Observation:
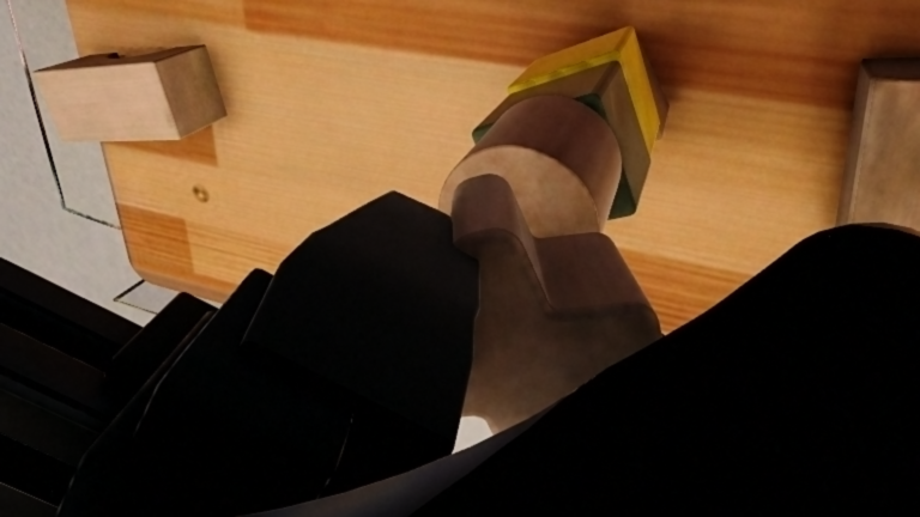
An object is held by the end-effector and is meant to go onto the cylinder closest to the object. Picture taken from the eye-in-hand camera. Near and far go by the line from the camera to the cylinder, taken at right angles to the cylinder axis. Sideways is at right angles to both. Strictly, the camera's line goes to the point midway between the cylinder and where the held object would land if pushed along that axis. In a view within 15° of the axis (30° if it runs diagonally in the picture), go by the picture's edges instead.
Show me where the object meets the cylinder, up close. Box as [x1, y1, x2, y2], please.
[300, 0, 720, 420]
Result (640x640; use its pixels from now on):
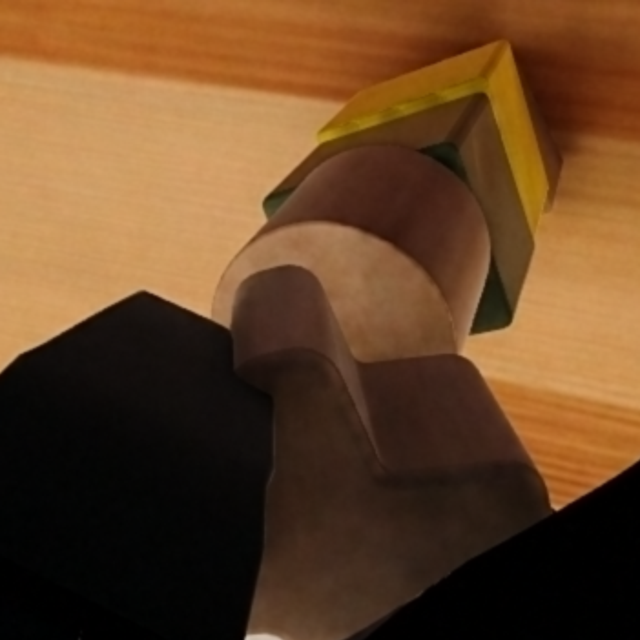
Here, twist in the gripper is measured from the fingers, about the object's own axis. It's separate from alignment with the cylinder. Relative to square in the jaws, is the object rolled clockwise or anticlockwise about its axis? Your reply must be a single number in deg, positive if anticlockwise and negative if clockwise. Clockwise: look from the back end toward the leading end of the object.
1.2
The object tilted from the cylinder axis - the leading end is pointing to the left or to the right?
Left
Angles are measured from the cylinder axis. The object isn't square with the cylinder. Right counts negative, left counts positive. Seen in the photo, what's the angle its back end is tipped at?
-12.9°
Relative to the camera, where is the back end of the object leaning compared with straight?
Toward the camera
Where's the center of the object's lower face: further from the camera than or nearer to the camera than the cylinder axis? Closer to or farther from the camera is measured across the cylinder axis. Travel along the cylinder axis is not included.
Nearer
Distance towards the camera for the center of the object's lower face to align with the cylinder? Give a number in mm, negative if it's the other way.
-3
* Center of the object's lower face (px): [314, 428]
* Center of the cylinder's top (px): [328, 344]
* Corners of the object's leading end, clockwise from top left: [262, 243], [507, 380], [359, 591], [129, 475]
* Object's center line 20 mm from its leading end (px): [327, 532]
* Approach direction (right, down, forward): [0.34, -0.48, 0.81]
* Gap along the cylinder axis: 19 mm
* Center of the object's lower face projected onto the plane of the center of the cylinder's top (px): [364, 338]
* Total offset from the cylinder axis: 4 mm
